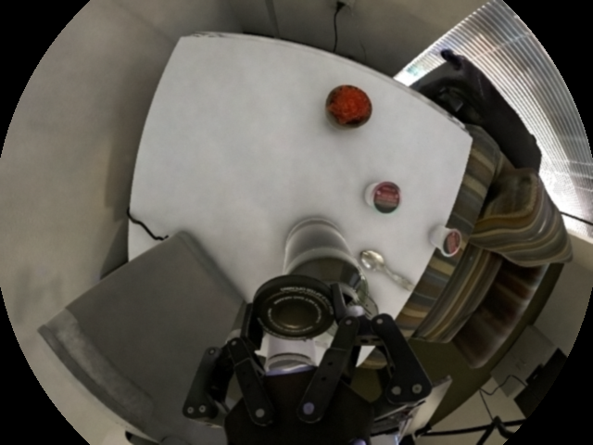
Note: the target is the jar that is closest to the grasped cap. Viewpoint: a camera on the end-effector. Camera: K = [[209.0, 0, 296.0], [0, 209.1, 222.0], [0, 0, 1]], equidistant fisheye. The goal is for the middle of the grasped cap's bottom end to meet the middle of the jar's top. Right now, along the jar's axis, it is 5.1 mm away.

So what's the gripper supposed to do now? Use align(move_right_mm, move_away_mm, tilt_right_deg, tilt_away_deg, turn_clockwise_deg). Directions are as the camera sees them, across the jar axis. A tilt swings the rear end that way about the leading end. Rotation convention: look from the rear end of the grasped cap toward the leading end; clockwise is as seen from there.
align(27.2, 18.4, 0, -6, 0)
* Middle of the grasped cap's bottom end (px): (294, 307)
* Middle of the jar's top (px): (328, 317)
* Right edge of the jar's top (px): (362, 313)
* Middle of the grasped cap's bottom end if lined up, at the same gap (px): (329, 321)
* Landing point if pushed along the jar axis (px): (295, 303)
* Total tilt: 6.2°
